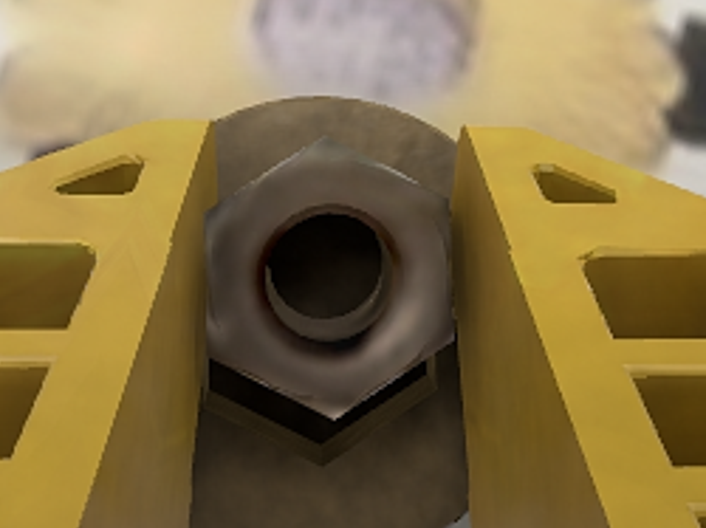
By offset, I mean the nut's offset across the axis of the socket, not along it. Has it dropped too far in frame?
No
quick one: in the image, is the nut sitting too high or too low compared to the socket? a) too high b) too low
a
